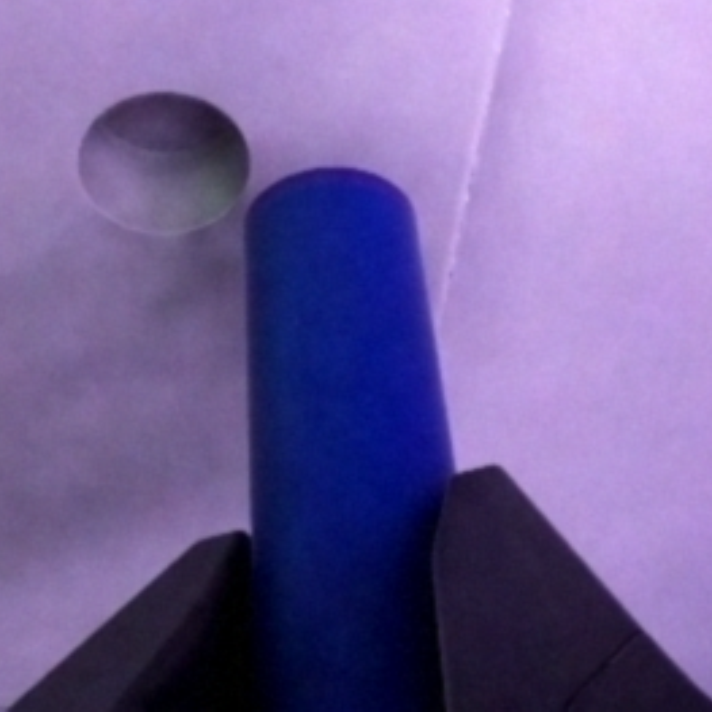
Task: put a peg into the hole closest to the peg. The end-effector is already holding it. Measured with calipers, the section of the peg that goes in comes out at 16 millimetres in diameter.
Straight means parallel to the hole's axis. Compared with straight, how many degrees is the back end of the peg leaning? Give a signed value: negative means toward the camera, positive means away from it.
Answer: +8°

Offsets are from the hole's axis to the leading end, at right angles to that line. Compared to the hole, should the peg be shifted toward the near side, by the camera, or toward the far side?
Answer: Toward the far side, 2.0 mm.

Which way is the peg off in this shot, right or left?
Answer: It's off to the right.

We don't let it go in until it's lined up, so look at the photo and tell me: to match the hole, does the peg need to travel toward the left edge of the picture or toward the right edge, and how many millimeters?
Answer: Toward the left edge, 15.6 mm

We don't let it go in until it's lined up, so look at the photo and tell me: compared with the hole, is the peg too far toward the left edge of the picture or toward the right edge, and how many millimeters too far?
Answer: Toward the right edge, 15.6 mm
